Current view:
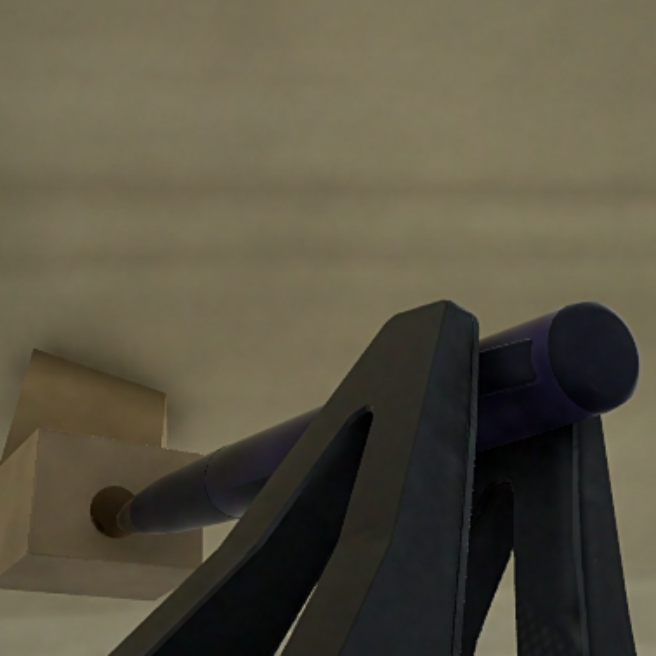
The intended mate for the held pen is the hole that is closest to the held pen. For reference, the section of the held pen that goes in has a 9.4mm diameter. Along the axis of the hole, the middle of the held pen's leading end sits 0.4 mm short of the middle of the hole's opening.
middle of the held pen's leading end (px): [125, 520]
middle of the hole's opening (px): [115, 511]
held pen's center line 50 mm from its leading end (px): [247, 477]
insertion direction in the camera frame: [-0.60, 0.47, 0.64]
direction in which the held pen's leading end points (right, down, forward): [-0.60, 0.32, 0.73]
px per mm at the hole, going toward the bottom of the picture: 4.9
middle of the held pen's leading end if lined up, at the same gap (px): [116, 511]
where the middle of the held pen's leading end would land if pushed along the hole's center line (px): [124, 520]
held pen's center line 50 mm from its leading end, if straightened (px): [251, 425]
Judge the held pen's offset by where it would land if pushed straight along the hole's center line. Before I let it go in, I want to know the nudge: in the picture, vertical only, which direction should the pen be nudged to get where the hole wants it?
Up
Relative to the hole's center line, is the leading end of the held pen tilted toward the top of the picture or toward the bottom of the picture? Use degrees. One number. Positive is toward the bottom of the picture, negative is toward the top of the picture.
-10
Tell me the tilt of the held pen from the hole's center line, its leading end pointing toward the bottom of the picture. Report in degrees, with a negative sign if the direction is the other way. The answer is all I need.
-10
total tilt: 10 degrees
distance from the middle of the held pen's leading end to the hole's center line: 2.4 mm
